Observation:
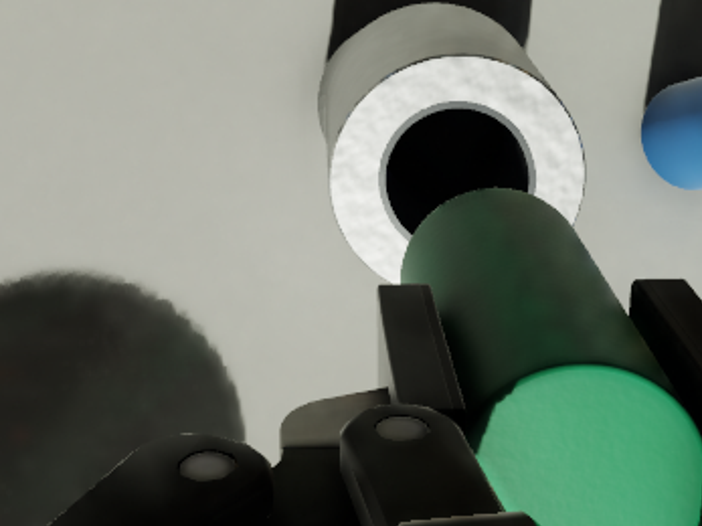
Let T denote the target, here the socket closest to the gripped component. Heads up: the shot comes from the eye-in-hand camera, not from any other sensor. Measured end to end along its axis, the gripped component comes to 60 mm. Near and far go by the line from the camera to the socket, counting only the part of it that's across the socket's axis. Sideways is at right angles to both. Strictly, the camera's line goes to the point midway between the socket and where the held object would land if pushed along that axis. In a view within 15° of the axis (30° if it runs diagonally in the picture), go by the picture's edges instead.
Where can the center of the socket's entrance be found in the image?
[457, 180]
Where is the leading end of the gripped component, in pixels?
[493, 278]
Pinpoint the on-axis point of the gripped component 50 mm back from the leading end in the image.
[557, 434]
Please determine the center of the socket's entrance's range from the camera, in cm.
27.1 cm
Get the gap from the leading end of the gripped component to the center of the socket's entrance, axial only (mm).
70 mm
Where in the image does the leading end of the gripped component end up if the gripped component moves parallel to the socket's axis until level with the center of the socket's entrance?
[446, 147]
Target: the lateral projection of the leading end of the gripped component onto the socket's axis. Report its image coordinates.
[507, 321]
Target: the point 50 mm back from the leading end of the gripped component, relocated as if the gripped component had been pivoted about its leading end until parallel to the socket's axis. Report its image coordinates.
[551, 442]
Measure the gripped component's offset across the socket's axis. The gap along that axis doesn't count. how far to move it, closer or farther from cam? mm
farther, 7 mm
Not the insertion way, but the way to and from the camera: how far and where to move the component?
7 mm farther from the camera
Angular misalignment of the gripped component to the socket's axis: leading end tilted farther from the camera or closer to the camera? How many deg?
farther, 0.9°
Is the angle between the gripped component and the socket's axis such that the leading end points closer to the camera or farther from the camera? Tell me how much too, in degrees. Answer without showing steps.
farther, 0.9°
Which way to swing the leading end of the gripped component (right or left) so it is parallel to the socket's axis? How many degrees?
right, 1.1°
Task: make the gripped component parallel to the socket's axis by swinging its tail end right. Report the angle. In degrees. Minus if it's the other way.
-1.1
